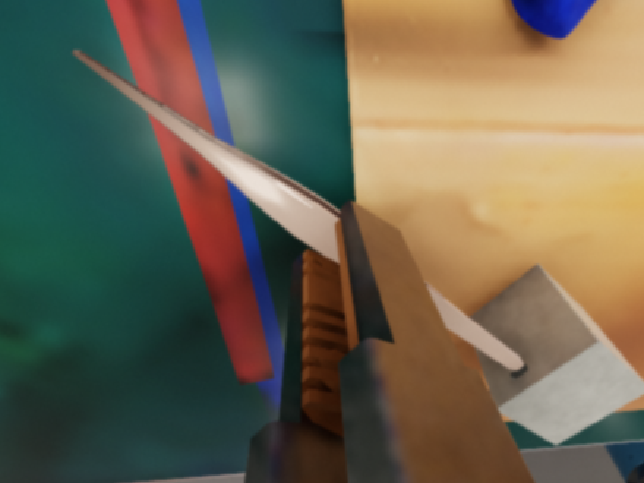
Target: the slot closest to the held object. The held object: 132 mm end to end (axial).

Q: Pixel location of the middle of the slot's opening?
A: [519, 372]
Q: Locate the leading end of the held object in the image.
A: [519, 366]
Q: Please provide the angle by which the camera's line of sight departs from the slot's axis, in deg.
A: 39 degrees
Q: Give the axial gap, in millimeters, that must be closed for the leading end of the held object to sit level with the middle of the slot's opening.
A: 1 mm
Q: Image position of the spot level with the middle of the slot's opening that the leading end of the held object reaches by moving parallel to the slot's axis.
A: [521, 367]
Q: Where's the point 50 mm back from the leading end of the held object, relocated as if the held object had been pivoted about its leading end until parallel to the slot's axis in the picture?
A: [412, 289]
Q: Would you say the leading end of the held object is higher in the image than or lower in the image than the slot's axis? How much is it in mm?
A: higher, 2 mm
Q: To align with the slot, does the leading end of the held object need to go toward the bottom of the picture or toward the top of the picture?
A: down
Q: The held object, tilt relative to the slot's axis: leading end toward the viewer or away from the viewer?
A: toward
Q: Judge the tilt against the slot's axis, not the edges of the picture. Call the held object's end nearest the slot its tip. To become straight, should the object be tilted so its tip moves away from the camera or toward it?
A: It should be tilted so its tip moves away from the camera.
